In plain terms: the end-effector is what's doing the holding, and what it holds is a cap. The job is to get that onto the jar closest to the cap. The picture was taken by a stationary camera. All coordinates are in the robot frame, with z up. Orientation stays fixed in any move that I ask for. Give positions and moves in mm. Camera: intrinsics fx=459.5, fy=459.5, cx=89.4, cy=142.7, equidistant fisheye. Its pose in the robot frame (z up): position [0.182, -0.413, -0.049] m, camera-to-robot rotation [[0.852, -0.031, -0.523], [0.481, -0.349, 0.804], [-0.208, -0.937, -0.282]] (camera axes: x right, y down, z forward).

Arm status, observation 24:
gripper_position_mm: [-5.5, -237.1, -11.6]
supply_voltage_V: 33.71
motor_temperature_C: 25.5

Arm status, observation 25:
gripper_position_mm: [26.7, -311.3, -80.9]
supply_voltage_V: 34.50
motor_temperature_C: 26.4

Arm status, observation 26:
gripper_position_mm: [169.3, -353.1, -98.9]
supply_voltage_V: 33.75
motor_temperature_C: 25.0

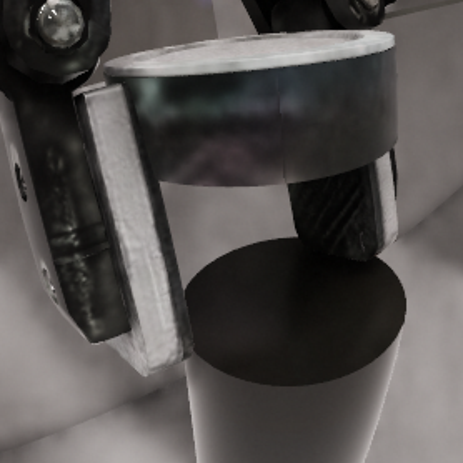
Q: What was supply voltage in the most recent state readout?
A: 33.75 V
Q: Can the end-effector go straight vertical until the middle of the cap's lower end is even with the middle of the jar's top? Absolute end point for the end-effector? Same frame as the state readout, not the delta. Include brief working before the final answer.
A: Now at [169.3, -353.1, -98.9]
Move by [0.0, 0.0, -30.3]
x: 169.3 + 0.0 = 169.3
y: -353.1 + 0.0 = -353.1
z: -98.9 - 30.3 = -129.2
=> [169.3, -353.1, -129.2]
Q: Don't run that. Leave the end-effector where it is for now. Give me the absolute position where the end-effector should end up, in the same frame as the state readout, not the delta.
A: [169.3, -353.1, -98.9]
